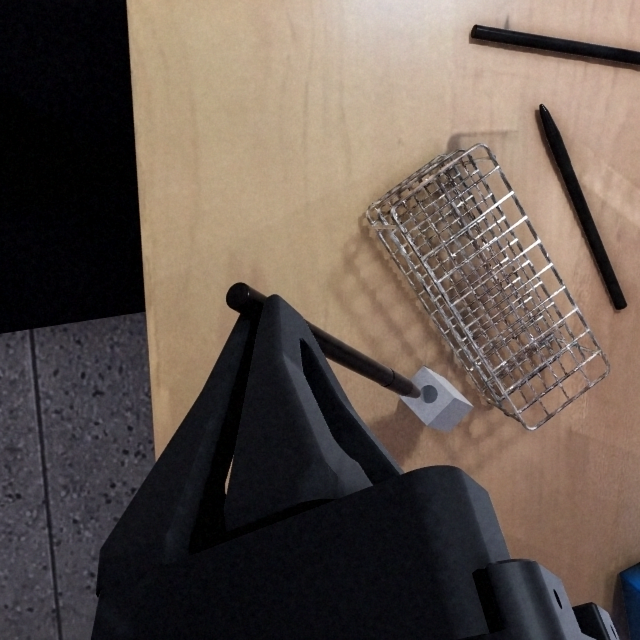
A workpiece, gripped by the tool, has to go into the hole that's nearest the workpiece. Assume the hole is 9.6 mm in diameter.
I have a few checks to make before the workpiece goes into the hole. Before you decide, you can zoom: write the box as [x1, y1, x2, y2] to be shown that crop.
[370, 340, 470, 440]
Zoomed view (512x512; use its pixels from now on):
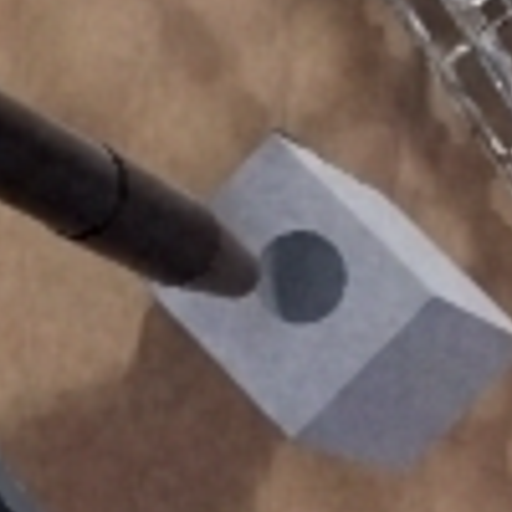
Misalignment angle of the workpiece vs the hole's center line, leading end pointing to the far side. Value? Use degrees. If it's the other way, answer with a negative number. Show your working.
Leading end at (251, 281)
50 mm back along its center line: (37, 163)
If it were straight, that would be at (55, 199)
The difference has a component of 31.6 px to the far side
At about 12.0 px/mm, that's 31.6 / 12.0 = 2.6 mm
Its tail end leans asin(2.6 / 50) = 3° that way, so its leading end points to the near side
Answer: -3
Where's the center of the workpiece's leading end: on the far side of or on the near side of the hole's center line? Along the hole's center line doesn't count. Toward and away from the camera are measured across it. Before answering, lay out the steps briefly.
Leading end at (251, 281), hole at (299, 277)
Gap along the axis ≈ 27.5 mm
Pushed straight in, it lands at (335, 316)
Its miss has a component of 48.0 px to the near side
Scale that way ≈ 9.77 px/mm
Offset = 48.0 / 9.77 = 4.9 mm
Answer: Near side
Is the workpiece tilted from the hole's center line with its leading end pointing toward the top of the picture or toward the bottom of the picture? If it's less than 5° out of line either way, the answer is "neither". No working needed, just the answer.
neither
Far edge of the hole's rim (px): (257, 259)
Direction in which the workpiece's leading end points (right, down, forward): [0.48, 0.29, 0.83]
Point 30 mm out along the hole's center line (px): (205, 235)
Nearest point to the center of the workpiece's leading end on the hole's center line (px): (214, 239)
